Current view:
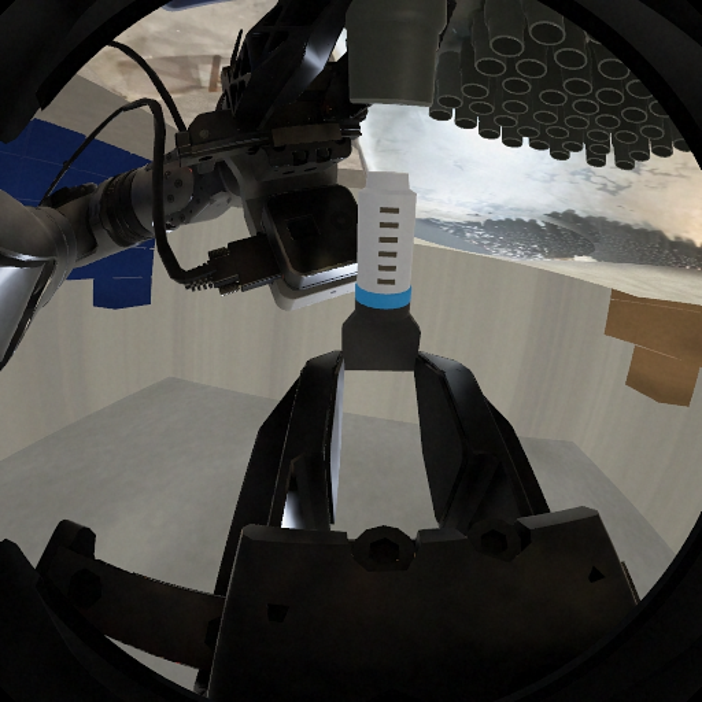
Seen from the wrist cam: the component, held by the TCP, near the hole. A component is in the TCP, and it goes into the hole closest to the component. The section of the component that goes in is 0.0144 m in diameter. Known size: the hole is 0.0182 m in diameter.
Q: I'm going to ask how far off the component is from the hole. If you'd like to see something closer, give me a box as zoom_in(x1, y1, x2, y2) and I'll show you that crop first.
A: zoom_in(190, 60, 540, 410)
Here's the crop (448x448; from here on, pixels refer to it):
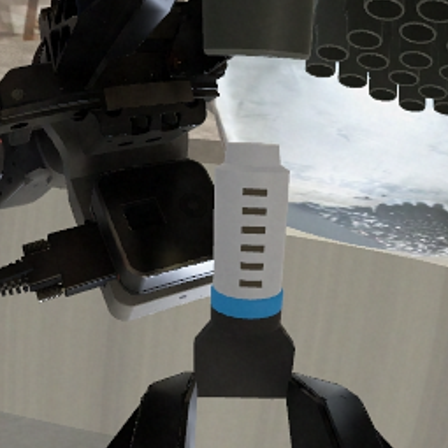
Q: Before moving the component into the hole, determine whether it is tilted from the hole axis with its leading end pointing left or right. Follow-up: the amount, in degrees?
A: 0°
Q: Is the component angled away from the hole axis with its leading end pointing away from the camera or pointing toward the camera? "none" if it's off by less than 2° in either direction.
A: away
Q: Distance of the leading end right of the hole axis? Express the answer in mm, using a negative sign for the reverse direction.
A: -0.2
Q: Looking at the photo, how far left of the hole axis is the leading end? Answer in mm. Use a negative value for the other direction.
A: 0.2
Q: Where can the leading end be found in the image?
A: x=253, y=143
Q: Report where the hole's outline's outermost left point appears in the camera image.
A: x=209, y=54
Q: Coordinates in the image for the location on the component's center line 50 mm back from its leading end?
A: x=243, y=365
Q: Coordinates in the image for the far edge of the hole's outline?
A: x=256, y=55
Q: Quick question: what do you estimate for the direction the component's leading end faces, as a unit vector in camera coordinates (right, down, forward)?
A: [0.00, -0.84, -0.55]
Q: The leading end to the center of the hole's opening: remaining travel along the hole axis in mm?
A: 17.6 mm
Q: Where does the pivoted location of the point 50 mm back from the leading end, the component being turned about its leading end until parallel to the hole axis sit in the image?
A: x=242, y=347
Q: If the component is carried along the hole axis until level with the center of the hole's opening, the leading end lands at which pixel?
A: x=255, y=54
